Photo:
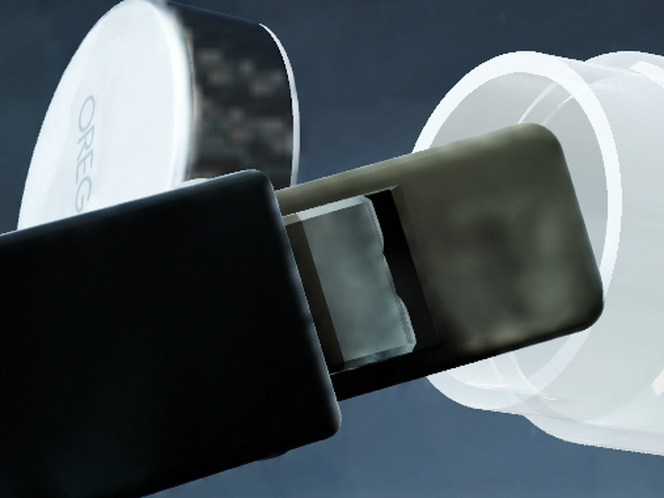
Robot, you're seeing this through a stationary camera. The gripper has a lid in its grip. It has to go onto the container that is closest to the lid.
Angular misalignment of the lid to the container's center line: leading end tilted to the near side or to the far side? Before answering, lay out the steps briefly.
Leading end at (210, 225)
10 mm back along its center line: (123, 205)
If it were straight, that would be at (133, 213)
The difference has a component of 13.9 px to the far side
At about 5.57 px/mm, that's 13.9 / 5.57 = 2.5 mm
Its back end leans asin(2.5 / 10) = 14° that way, so its leading end points to the near side
Answer: Near side
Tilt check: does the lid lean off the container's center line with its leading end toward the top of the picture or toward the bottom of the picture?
Down
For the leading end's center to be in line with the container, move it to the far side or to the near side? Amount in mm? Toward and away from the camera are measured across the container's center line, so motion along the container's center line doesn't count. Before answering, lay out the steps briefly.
Leading end at (210, 225), container at (502, 229)
Gap along the axis ≈ 25.7 mm
Pushed straight on, it lands at (400, 254)
Its miss has a component of 97.4 px to the far side
Scale that way ≈ 5.82 px/mm
Offset = 97.4 / 5.82 = 16.7 mm
Answer: 16.7 mm to the near side
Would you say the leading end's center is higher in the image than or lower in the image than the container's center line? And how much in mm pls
4.4 mm lower
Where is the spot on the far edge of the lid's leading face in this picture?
(136, 215)
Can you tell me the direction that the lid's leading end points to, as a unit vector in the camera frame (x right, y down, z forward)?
[0.87, 0.21, 0.45]
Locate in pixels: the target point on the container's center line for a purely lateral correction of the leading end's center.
(312, 198)
